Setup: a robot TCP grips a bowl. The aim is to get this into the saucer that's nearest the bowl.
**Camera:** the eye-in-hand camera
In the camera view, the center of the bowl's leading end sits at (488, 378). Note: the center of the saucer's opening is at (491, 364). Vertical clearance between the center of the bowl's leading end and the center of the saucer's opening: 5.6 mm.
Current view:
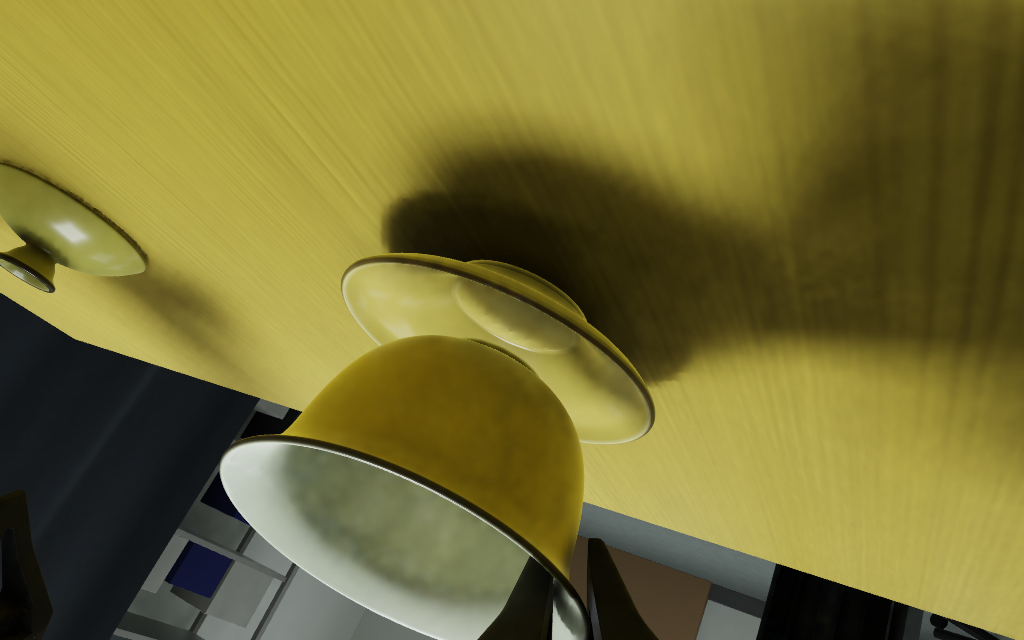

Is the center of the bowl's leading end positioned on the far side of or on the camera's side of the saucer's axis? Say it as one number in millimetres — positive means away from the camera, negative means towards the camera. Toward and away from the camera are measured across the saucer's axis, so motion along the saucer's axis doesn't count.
-4

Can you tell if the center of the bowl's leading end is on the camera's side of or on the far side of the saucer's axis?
Camera's side

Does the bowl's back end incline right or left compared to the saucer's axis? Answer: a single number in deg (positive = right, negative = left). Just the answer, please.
0

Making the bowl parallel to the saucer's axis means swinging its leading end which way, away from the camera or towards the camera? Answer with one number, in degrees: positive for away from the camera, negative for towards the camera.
-15

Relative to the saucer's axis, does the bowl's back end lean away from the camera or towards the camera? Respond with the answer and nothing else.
Towards

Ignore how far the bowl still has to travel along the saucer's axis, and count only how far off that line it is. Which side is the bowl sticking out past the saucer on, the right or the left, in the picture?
right
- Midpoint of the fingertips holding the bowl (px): (570, 556)
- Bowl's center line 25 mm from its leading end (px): (452, 453)
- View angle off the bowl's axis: 57 degrees
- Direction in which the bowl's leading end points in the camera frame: [0.35, -0.70, 0.62]
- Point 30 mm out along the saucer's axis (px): (444, 459)
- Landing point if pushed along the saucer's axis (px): (497, 361)
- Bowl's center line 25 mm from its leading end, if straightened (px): (449, 460)
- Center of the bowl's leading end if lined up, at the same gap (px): (482, 381)
